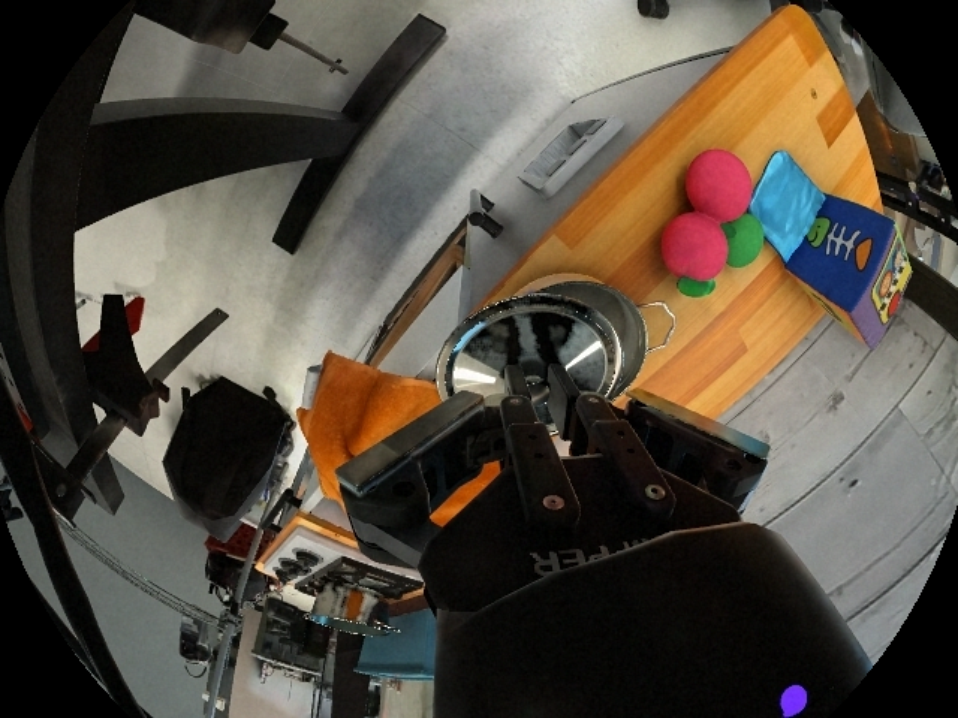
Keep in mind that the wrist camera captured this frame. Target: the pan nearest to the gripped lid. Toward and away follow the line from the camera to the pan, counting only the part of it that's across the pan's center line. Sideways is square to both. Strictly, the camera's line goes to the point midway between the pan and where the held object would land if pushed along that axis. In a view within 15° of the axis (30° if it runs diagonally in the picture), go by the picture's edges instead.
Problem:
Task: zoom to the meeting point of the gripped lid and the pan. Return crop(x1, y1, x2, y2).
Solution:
crop(220, 110, 670, 560)
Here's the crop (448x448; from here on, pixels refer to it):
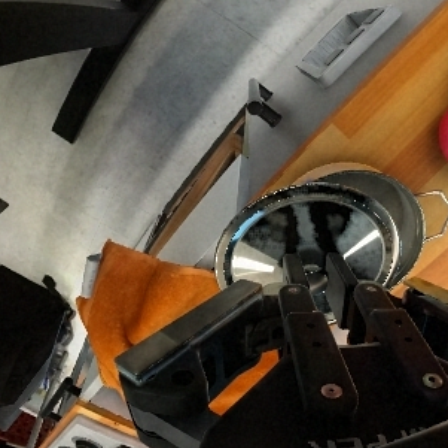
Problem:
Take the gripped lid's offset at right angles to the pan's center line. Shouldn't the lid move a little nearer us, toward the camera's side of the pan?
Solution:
No
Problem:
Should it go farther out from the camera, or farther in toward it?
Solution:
Farther out from the camera, 14 mm.
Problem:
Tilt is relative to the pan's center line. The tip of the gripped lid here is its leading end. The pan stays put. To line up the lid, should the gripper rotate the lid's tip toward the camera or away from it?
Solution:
Rotate the tip 3° away from the camera.
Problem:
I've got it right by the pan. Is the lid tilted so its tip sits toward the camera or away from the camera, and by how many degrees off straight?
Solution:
Tip toward the camera, 3°
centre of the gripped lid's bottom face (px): [309, 266]
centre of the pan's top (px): [349, 248]
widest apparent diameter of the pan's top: 165 px
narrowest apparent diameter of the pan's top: 134 px
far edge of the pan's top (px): [363, 305]
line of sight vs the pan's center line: 38 degrees
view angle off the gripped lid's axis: 42 degrees
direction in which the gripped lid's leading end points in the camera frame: [-0.01, -0.61, 0.79]
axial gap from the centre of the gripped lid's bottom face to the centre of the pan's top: 22 mm
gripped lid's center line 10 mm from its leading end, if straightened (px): [312, 278]
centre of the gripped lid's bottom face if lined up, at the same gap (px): [358, 271]
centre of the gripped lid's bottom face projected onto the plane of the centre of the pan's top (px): [304, 243]
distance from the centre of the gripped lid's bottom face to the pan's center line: 28 mm
